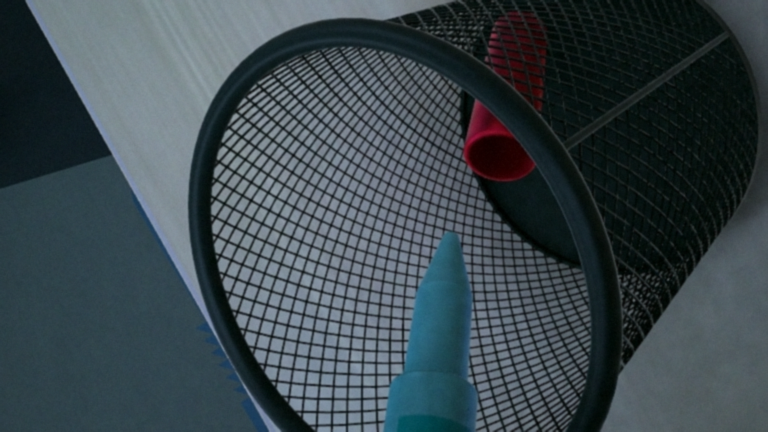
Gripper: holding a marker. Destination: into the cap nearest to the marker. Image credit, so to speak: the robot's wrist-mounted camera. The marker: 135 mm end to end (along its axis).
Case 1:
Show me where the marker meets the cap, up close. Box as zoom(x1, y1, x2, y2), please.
zoom(250, 10, 630, 390)
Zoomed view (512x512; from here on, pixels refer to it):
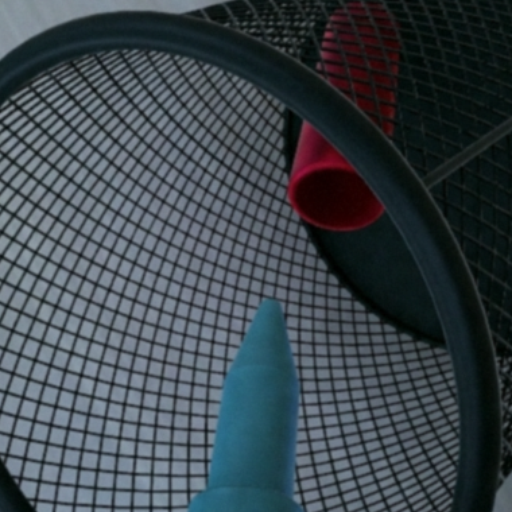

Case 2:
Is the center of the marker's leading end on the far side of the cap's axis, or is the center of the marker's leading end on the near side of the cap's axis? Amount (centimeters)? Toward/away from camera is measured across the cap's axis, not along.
near side, 0.27 cm

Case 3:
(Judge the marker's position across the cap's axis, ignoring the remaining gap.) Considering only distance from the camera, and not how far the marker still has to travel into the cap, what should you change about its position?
Move it farther from the camera

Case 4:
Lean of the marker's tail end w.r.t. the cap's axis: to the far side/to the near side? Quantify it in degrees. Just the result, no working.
far side, 1 degree

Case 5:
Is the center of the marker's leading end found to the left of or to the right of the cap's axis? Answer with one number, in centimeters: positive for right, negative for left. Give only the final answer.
-0.73

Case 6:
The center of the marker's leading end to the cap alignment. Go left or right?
right

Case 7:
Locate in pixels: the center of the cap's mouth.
[336, 198]

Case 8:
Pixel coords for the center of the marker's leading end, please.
[271, 303]

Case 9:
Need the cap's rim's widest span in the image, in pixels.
84 px

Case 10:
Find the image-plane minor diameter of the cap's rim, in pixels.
57 px

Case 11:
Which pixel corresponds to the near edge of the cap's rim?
[342, 169]

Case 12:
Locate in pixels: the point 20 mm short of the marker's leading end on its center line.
[258, 416]

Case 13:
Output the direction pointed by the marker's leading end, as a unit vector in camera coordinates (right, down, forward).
[0.13, -0.79, 0.60]

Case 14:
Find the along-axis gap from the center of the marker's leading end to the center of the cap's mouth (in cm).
2.60 cm

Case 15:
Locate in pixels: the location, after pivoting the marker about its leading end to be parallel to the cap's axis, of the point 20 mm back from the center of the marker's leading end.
[250, 412]

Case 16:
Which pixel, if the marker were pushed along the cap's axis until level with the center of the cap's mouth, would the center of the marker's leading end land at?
[294, 180]
